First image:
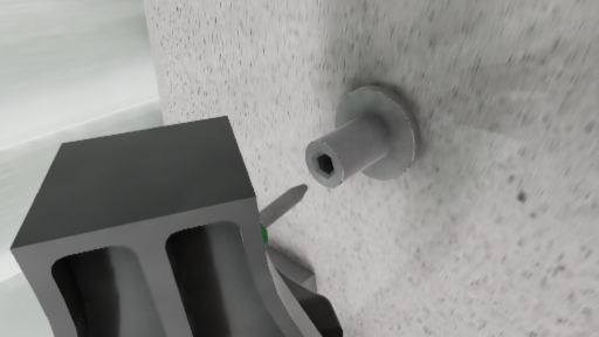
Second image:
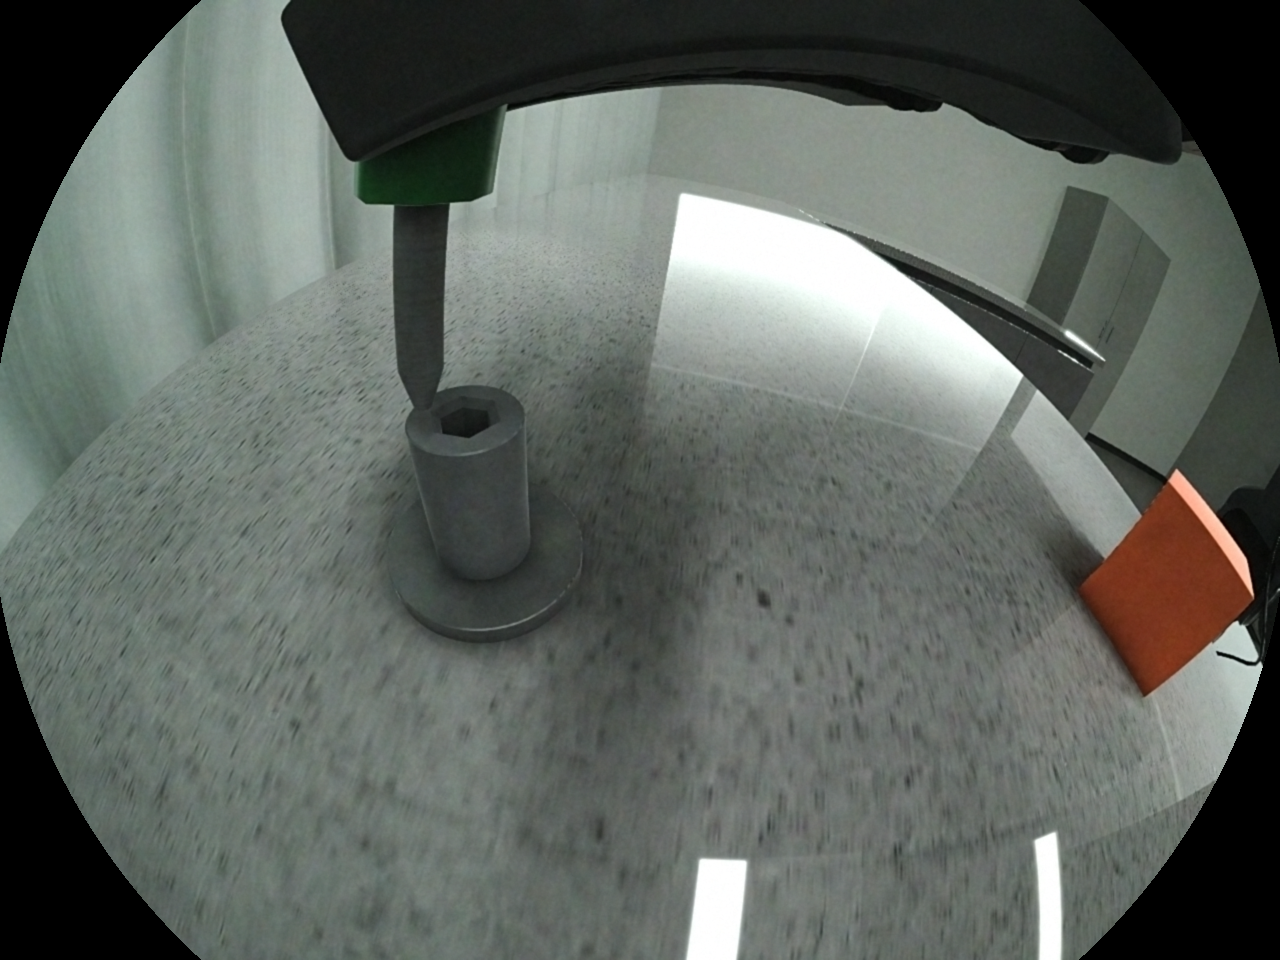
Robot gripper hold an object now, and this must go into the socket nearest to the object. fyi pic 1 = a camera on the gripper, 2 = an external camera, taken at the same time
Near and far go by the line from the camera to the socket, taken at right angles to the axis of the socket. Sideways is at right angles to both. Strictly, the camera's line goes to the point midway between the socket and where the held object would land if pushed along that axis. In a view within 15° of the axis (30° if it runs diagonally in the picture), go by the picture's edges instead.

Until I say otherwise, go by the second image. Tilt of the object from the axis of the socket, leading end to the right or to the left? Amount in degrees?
4° left
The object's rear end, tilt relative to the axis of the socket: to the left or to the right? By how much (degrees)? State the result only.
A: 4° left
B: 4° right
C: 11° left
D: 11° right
B
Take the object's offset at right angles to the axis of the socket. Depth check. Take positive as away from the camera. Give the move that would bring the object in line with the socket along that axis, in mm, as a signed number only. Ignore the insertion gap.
+6.8
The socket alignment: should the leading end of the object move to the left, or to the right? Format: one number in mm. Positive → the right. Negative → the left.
+6.7
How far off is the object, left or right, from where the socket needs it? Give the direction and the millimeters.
6.7 mm left
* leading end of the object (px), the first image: (305, 186)
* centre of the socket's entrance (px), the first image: (323, 164)
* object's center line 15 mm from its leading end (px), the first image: (282, 204)
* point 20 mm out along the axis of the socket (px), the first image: (288, 184)
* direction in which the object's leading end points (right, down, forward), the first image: [0.63, -0.46, 0.62]
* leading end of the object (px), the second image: (423, 406)
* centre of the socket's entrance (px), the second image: (464, 415)
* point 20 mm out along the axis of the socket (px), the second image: (456, 308)
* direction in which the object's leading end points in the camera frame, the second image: [-0.23, 0.70, 0.67]
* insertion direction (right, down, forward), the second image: [-0.14, 0.74, 0.66]
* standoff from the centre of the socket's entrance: 7.5 mm
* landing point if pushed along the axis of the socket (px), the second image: (430, 444)
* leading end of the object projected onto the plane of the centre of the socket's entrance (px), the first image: (317, 179)
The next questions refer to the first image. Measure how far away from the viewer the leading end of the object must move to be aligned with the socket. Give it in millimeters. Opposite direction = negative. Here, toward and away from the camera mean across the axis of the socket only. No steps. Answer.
-8.6
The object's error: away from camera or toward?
Away from the camera.
